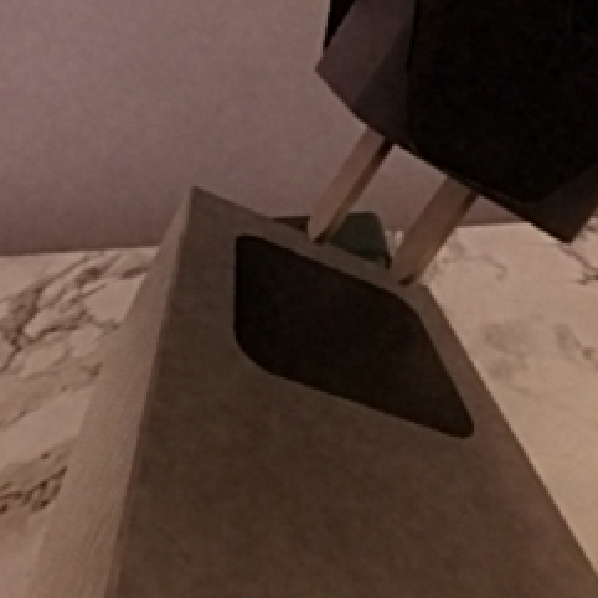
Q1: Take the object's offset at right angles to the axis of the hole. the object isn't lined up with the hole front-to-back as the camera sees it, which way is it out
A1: forward, toward the camera

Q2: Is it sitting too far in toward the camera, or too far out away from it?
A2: Too far in toward the camera

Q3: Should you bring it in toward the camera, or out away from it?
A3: Out away from it

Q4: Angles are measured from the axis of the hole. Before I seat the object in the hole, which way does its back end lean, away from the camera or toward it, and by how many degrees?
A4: Away from the camera, by 2 degrees.

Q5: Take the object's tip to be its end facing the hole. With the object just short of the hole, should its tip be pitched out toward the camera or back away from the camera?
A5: Back away from the camera

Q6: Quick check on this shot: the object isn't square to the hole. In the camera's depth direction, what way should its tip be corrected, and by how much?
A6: Away from the camera, 2°

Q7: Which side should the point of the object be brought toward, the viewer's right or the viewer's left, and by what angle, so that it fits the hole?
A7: The viewer's right, 3°

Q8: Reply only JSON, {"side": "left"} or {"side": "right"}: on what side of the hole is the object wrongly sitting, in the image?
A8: {"side": "left"}

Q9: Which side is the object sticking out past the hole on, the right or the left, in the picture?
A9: left

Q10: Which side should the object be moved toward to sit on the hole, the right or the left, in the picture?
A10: right
